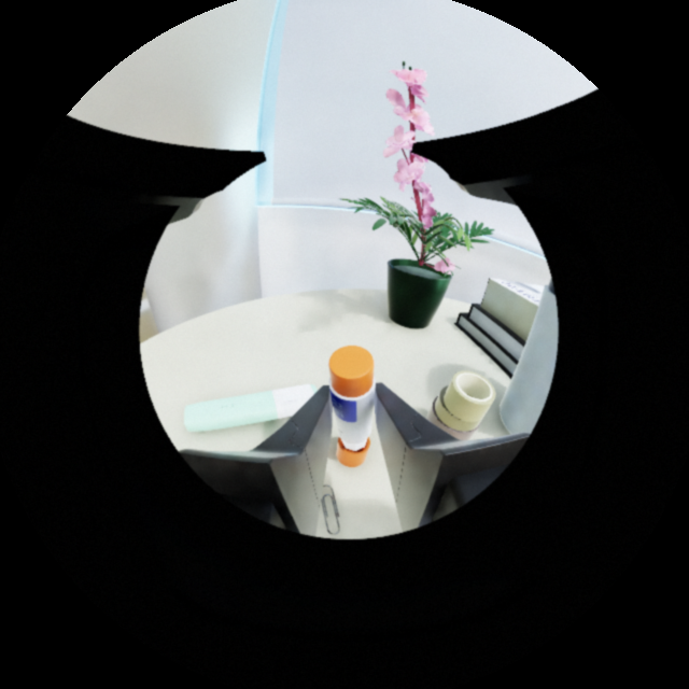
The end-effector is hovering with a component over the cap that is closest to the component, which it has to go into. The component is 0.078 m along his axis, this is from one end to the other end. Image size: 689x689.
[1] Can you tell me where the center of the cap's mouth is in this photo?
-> (354, 441)
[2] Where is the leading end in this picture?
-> (354, 439)
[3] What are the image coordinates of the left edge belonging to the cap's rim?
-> (340, 438)
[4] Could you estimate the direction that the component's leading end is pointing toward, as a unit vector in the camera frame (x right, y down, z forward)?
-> [0.05, 0.71, 0.71]
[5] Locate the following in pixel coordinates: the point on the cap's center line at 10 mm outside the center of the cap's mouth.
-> (356, 432)
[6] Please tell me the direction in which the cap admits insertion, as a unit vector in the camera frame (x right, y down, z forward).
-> [-0.09, 0.83, 0.55]
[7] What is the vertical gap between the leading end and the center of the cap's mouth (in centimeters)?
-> 0.25 cm
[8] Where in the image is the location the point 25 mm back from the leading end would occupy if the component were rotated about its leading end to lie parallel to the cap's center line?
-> (359, 415)
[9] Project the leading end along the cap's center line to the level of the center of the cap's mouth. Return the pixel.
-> (354, 441)
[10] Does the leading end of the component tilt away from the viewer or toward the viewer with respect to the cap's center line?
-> Away
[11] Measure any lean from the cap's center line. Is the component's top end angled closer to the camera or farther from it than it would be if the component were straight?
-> It's angled closer to the camera.
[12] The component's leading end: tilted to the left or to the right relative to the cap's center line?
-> Right
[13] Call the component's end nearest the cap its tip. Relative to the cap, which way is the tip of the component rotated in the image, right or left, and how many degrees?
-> Right, 5 degrees
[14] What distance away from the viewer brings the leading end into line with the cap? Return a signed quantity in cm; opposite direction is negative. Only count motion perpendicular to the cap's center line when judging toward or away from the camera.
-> 0.02
